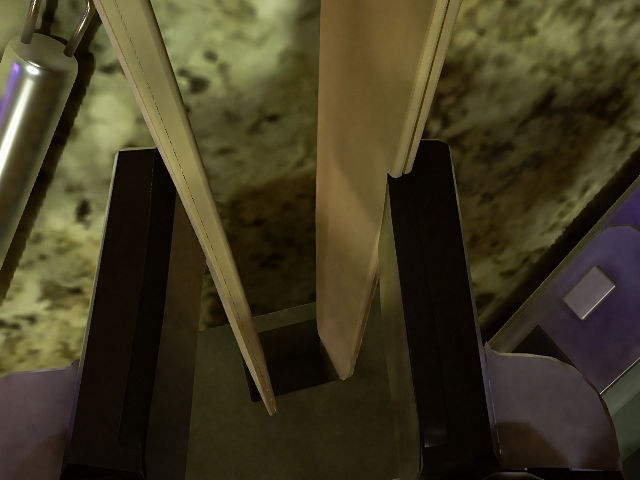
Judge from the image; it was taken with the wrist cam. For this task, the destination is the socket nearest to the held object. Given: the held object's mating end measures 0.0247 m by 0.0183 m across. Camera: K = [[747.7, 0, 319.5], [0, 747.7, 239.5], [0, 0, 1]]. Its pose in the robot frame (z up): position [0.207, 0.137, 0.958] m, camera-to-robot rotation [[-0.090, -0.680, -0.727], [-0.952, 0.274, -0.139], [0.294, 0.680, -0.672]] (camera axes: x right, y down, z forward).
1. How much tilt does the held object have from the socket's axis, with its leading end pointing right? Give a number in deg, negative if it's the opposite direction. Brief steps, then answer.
Leading end at [298, 371]
50 mm back along its center line: [294, 330]
If it were straight, that would be at [296, 316]
The difference has a component of 1.3 px left
At about 4.54 px/mm, that's 1.3 / 4.54 = 0.3 mm
Its tail end leans asin(0.3 / 50) = 0° that way
Answer: 0
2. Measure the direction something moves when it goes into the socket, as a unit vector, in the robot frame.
[-0.94, 0.00, -0.35]
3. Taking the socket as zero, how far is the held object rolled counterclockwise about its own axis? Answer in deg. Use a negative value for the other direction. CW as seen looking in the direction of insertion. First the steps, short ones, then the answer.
Across its leading end, its midline runs from [258, 390] to [337, 352]
Matched to the socket, that would run from [255, 382] to [340, 359]
So it's rolled about 11° counterclockwise
Answer: +11
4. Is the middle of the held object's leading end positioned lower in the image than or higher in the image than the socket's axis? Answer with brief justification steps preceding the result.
Leading end at [298, 371], socket at [287, 358]
Gap along the axis ≈ 11.8 mm
Pushed straight in, it lands at [298, 380]
Its miss has a component of 22.1 px down in the image
Scale that way ≈ 3.3 px/mm
Offset = 22.1 / 3.3 = 6.7 mm
Answer: Lower
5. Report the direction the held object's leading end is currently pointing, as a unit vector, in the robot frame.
[-0.92, -0.03, -0.40]
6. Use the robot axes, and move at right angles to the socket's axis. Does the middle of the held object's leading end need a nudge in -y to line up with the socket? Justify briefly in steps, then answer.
Move right ≈ -3.3 mm, along [-0.11, -0.95, 0.29]
Move down in the image ≈ -6.7 mm, along [-0.33, 0.31, 0.89]
y: -3.3 × -0.95 + -6.7 × 0.31 = 1.1 mm
Answer: No
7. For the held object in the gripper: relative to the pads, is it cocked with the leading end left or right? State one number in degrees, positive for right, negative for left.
-1
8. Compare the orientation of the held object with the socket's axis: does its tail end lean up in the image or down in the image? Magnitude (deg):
4 degrees down
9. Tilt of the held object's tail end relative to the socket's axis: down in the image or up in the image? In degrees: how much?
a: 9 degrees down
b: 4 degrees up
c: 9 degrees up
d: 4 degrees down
d
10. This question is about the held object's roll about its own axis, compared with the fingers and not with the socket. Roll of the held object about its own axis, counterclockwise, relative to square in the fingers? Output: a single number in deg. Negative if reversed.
+25
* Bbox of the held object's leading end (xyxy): [246, 327, 349, 416]
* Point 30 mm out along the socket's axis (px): [285, 329]
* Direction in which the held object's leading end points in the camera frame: [-0.01, 0.34, 0.94]
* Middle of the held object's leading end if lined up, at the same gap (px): [286, 347]
